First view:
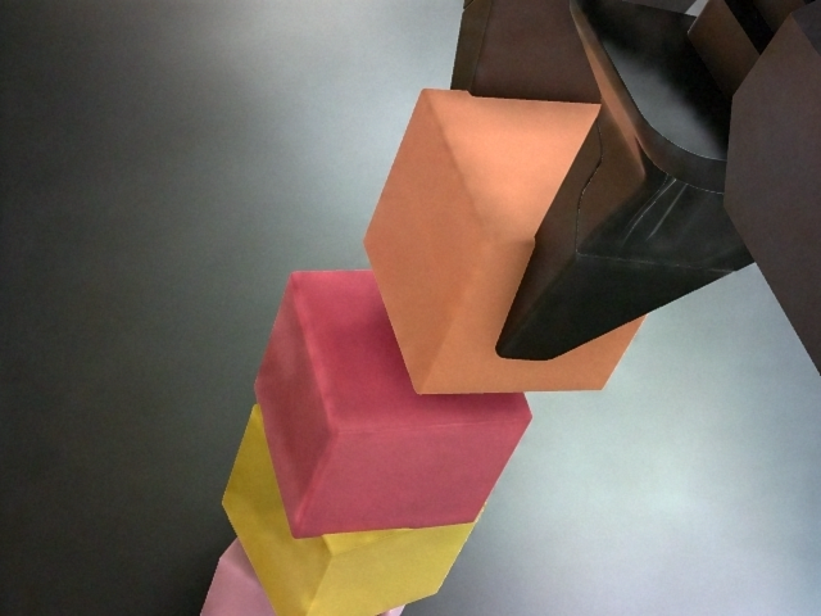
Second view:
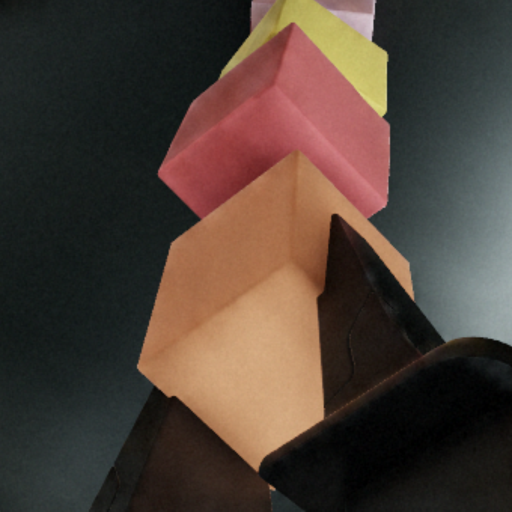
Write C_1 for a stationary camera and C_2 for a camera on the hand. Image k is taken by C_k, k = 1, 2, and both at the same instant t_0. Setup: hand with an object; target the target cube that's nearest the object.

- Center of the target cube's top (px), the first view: (410, 342)
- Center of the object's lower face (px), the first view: (480, 315)
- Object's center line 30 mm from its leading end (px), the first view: (541, 187)
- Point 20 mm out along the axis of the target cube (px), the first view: (443, 267)
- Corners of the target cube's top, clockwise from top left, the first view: (287, 269), (477, 263), (537, 418), (334, 433)
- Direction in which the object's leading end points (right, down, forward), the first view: [-0.30, 0.68, 0.67]
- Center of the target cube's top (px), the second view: (270, 190)
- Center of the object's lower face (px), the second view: (289, 251)
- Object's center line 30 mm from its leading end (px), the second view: (282, 360)
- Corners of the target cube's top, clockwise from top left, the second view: (153, 174), (272, 82), (390, 206), (267, 289)
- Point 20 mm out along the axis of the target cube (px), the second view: (255, 248)
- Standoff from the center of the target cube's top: 9.0 mm
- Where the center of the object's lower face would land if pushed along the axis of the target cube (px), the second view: (294, 225)
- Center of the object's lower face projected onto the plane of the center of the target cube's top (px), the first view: (464, 347)
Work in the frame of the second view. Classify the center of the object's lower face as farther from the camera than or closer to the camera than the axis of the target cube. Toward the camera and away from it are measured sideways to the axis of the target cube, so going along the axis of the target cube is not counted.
Farther
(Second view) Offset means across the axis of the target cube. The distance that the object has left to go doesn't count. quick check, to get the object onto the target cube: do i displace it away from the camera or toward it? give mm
toward the camera, 7.2 mm
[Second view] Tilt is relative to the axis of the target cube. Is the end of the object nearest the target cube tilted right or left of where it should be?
left
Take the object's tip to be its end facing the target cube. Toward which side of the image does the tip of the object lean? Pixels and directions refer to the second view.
Left
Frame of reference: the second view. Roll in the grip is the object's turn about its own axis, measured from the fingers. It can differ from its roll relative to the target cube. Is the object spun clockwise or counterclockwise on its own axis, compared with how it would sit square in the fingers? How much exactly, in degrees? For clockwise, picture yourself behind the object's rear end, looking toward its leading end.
0°
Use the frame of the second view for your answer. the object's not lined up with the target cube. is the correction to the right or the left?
to the left
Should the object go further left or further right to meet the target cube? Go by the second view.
left
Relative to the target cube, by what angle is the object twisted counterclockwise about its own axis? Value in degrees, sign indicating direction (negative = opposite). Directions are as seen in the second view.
-1
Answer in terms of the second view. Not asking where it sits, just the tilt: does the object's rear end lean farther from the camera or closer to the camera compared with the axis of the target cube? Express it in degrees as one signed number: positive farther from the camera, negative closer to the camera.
-1
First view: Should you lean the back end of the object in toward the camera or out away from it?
toward
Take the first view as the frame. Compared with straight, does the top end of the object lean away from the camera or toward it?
away
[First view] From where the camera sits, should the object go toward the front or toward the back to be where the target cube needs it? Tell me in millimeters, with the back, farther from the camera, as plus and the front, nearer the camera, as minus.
-4.2 mm
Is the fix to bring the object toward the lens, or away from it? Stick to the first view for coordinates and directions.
Toward the lens, 4.2 mm.
